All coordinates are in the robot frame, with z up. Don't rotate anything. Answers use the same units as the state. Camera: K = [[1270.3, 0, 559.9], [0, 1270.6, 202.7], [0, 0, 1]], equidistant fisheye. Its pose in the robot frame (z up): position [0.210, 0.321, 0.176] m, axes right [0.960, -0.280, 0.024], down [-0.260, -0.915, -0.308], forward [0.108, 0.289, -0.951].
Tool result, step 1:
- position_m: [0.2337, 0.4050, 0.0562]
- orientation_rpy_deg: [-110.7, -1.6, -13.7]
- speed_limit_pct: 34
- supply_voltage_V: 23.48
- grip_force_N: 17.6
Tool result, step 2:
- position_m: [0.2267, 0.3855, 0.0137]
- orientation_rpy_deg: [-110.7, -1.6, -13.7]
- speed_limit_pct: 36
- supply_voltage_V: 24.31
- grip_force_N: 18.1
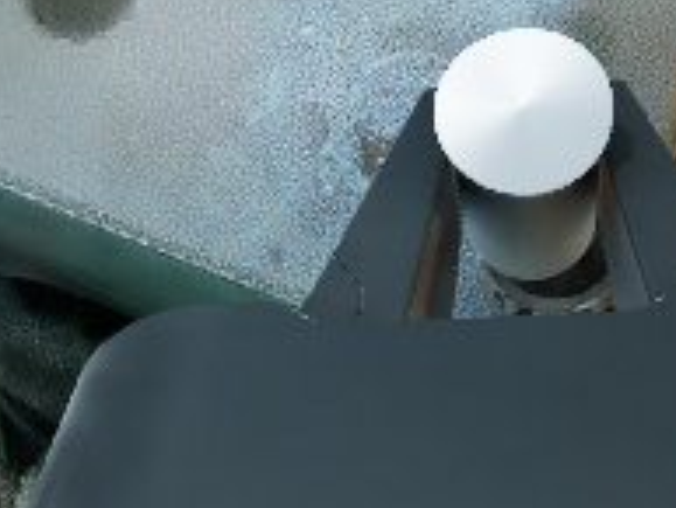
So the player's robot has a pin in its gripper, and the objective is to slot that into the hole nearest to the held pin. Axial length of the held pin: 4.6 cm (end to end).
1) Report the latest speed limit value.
36%

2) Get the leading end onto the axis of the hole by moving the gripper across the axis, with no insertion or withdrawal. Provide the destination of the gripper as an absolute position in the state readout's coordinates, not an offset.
[0.2297, 0.3828, 0.0137]

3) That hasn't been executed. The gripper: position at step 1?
[0.2337, 0.4050, 0.0562]
